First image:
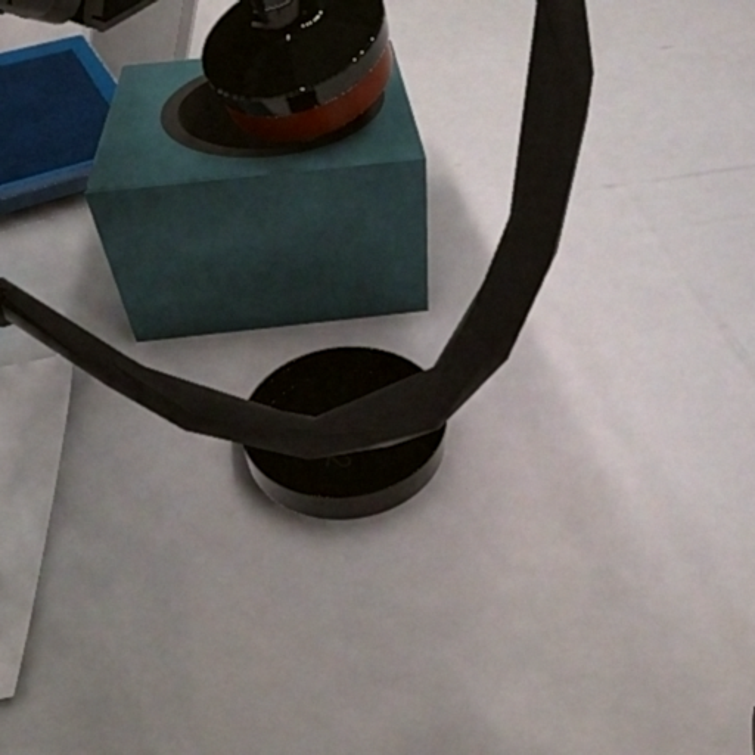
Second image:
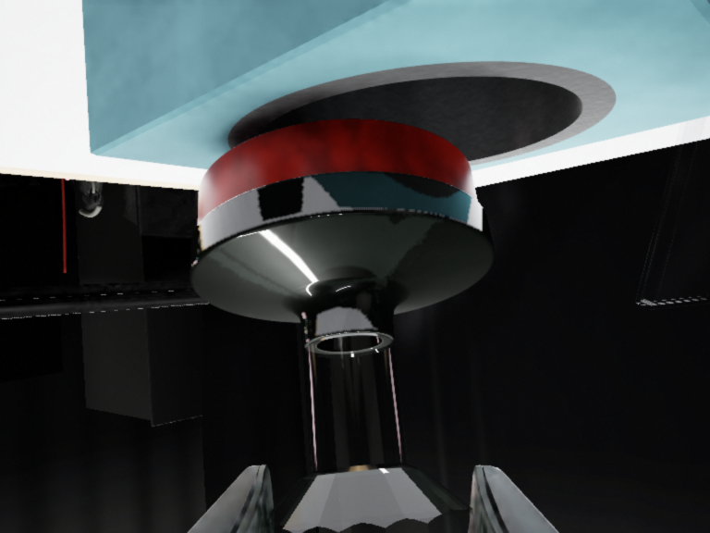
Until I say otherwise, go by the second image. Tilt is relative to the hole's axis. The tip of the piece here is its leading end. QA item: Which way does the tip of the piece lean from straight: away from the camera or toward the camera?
The tip leans 18° away from the camera.
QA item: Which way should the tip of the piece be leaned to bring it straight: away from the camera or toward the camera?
The tip should be leaned 18° toward the camera.
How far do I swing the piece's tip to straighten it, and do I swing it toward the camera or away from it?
18°, toward the camera
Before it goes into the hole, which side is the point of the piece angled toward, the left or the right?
It's angled toward the left.
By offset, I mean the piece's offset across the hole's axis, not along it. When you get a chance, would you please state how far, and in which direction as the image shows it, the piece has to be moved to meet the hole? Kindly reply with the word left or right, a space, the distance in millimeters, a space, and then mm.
right 15.4 mm
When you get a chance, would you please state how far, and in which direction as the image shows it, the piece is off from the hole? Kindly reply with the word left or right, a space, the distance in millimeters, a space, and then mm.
left 15.4 mm
